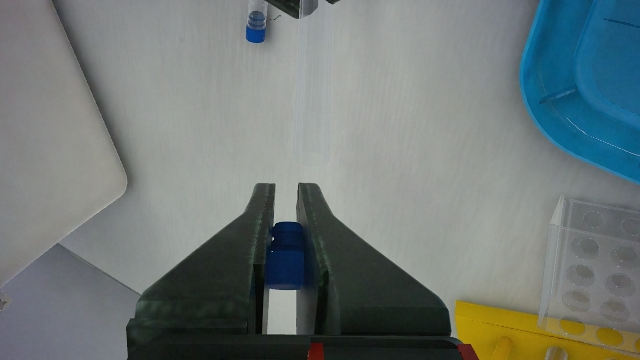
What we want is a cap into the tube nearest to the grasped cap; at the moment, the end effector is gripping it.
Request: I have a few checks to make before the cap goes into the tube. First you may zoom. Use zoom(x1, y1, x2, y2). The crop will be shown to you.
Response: zoom(150, 120, 350, 320)
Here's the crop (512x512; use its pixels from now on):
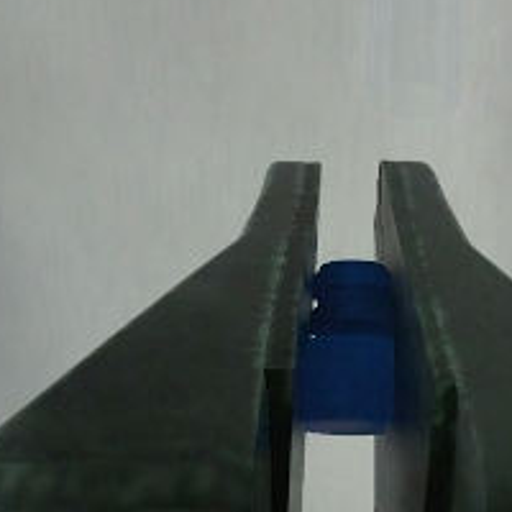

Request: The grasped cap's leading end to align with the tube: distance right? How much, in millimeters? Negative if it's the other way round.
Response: +5.9

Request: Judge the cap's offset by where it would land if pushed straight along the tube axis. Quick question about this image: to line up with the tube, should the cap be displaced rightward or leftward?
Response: It should be displaced rightward.

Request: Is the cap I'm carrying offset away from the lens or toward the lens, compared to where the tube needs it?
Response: It's offset toward the lens.

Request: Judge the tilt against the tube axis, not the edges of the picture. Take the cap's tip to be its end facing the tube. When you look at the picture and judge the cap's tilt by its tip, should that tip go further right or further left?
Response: The tip should go further right.
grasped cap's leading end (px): (353, 268)
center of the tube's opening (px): (411, 98)
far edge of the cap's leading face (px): (354, 279)
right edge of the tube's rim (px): (454, 100)
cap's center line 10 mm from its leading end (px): (352, 356)
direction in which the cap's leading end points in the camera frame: [0.00, -0.94, 0.34]
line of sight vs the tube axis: 66°
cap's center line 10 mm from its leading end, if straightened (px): (349, 355)
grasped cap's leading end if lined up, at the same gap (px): (405, 278)
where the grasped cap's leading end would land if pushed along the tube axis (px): (363, 85)
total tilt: 2°
